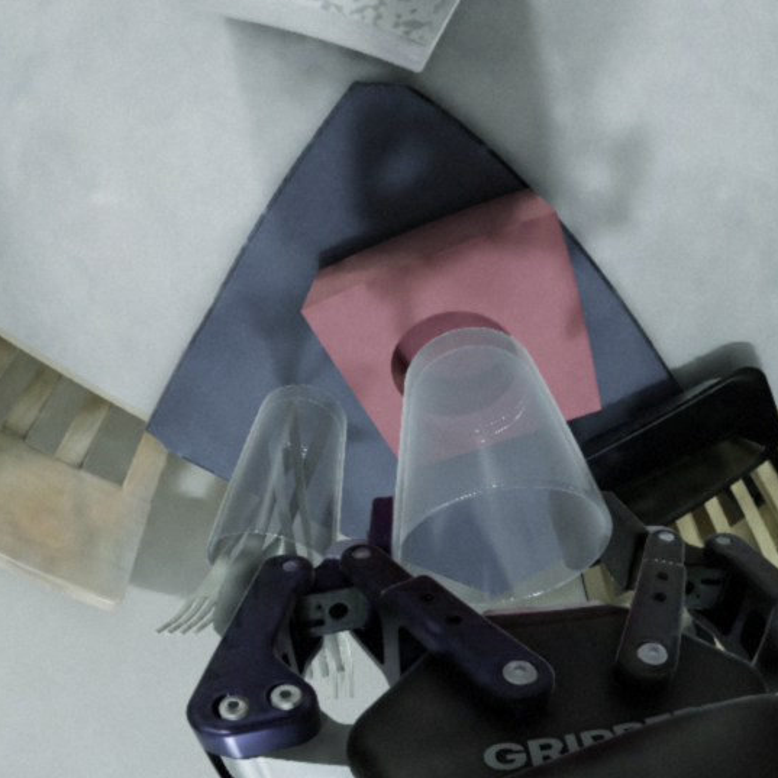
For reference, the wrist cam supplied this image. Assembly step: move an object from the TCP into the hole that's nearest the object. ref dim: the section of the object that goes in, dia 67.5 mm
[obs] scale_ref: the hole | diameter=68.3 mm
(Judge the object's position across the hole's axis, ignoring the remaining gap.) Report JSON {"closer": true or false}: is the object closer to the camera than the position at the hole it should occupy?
{"closer": true}
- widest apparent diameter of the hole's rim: 127 px
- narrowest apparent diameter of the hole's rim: 104 px
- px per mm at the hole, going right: 1.9
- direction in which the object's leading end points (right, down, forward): [-0.02, -0.67, 0.74]
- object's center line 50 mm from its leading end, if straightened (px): [483, 456]
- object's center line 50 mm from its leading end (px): [485, 455]
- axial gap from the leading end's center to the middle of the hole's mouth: 21.2 mm
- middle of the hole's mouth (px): [455, 368]

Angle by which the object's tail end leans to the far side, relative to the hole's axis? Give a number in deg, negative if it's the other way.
0
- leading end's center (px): [470, 382]
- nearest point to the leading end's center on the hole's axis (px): [458, 392]

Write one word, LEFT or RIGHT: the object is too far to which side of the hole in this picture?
RIGHT

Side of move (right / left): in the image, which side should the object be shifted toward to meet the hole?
Left

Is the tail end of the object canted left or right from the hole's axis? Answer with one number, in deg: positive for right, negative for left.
1
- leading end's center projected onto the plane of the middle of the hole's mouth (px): [465, 358]
